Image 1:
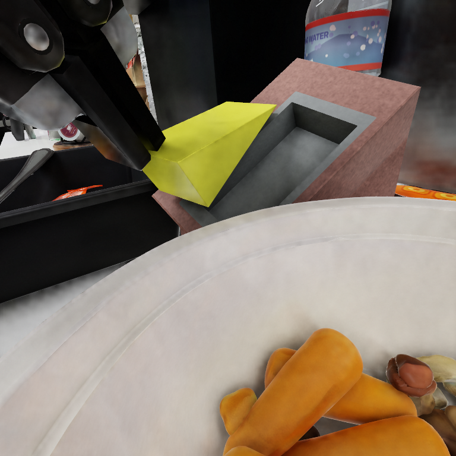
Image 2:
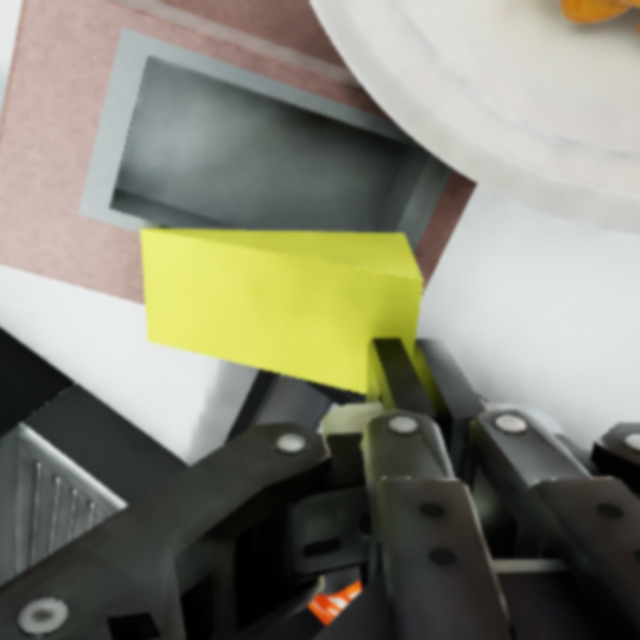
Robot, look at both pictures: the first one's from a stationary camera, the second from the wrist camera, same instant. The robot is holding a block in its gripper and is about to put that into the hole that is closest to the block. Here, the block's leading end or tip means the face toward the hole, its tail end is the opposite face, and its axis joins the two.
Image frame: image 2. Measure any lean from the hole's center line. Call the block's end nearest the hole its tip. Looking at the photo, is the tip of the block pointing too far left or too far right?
It's pointing too far right.
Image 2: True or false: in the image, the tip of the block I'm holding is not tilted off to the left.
True
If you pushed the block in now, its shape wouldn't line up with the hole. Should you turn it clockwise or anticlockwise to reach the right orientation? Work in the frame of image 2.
Turn it clockwise.
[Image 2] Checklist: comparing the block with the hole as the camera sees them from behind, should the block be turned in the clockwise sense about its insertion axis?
Yes
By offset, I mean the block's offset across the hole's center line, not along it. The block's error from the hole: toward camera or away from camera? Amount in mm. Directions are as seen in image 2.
Away from camera, 24.4 mm.
